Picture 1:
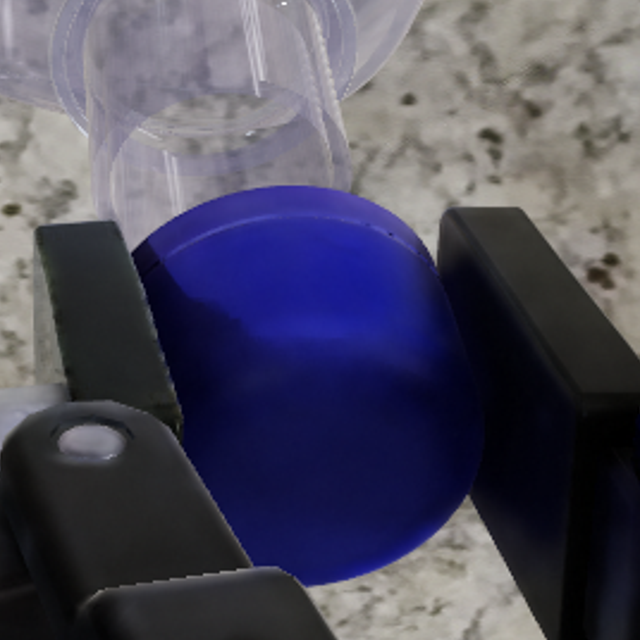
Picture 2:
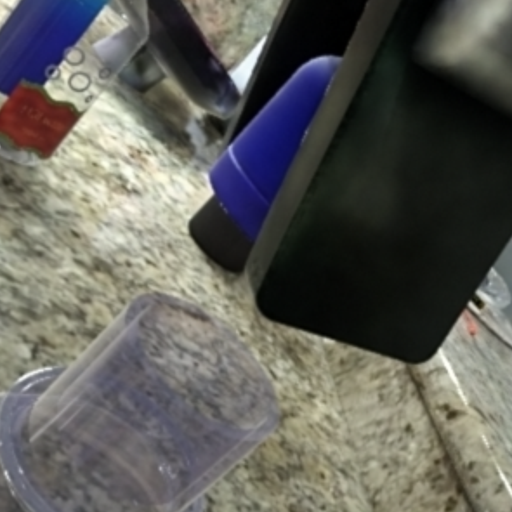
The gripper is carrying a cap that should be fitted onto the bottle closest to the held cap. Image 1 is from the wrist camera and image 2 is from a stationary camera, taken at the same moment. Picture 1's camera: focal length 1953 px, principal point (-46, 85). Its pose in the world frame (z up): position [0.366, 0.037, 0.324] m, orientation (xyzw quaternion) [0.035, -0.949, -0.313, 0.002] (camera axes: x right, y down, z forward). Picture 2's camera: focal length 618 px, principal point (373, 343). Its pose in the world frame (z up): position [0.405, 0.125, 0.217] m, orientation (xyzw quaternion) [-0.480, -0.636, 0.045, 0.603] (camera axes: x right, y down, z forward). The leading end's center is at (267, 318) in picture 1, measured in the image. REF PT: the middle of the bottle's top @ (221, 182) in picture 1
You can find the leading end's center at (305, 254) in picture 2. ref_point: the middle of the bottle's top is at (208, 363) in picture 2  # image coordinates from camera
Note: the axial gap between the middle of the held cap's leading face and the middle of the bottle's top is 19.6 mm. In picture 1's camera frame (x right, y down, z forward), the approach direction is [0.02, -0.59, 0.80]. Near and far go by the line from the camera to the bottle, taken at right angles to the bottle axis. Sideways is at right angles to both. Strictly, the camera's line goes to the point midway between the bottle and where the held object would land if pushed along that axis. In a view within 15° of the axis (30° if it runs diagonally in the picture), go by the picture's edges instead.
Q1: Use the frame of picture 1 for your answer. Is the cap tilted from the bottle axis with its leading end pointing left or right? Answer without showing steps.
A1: Left
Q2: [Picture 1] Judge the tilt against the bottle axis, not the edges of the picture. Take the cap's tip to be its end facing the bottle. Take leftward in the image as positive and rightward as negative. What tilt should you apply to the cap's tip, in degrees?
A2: -4°
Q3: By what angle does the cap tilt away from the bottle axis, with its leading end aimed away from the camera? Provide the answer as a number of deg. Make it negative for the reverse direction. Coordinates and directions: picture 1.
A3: 1
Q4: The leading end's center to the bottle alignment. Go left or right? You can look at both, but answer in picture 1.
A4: Left
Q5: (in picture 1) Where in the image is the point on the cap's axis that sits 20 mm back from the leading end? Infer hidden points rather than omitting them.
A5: (313, 485)
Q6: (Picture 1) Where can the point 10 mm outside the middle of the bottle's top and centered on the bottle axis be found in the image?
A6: (231, 250)
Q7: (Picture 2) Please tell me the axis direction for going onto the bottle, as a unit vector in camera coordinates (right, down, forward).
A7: [-0.72, 0.64, 0.27]
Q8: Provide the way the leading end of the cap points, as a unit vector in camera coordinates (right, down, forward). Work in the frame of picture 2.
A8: [-0.69, 0.69, 0.23]
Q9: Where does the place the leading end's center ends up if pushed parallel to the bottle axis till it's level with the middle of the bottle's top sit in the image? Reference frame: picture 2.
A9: (205, 352)
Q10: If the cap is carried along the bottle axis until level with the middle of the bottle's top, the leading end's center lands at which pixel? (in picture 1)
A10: (245, 179)
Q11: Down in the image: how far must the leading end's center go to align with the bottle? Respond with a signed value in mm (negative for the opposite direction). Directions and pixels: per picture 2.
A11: 1.4
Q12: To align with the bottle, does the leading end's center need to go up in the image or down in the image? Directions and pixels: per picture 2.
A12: Down
